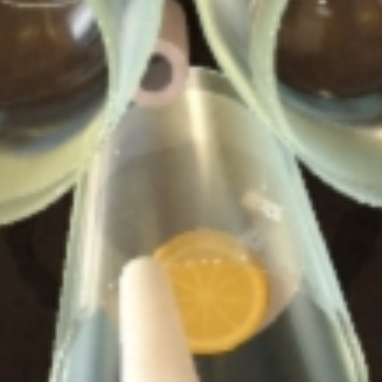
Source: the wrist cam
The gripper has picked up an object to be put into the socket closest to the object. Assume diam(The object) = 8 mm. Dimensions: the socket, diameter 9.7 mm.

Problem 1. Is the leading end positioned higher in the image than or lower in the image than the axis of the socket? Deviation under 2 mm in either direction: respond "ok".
ok
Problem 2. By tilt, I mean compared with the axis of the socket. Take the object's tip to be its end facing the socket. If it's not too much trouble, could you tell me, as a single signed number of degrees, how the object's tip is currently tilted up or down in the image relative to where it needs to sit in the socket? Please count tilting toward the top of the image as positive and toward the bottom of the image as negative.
-13°
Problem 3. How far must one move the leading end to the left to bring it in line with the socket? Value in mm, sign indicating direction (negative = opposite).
-0.8
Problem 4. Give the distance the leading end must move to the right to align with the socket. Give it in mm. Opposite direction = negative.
0.8
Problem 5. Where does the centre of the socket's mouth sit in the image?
(153, 72)
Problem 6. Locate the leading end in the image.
(144, 281)
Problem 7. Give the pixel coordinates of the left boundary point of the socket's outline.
(132, 72)
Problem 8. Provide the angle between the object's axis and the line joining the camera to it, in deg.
6°
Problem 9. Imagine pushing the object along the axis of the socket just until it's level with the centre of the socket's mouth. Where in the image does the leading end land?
(150, 70)
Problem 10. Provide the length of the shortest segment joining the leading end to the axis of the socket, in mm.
0.9 mm
